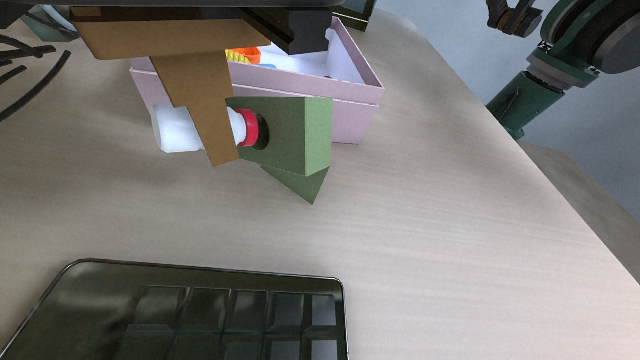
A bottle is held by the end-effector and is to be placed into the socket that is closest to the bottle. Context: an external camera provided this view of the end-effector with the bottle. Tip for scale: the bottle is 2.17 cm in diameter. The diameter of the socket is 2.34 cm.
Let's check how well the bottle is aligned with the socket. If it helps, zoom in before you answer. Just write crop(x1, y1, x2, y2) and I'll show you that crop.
crop(130, 20, 310, 200)
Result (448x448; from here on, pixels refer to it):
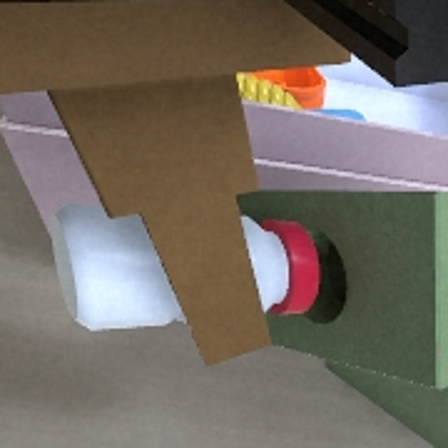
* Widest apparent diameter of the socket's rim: 99 px
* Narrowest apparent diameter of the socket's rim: 60 px
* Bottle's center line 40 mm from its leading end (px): x=92, y=268
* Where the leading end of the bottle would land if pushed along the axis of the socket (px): x=315, y=266
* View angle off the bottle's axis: 63 degrees

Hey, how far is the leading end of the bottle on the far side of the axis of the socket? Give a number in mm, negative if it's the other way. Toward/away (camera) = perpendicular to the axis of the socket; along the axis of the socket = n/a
-1.4
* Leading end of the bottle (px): x=299, y=268

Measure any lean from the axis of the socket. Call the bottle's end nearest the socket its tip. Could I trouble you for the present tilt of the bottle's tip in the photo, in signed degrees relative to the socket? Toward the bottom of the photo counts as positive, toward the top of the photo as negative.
+6°

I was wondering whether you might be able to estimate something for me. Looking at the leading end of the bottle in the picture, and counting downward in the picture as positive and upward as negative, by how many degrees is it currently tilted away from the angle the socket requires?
+6°
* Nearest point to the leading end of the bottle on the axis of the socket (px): x=297, y=279

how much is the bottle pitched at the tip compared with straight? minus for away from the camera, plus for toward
+10°

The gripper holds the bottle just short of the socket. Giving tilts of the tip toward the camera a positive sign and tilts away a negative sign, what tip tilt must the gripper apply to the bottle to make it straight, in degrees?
-10°
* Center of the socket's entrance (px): x=313, y=277
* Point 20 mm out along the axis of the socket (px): x=239, y=287
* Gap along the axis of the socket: 4.8 mm
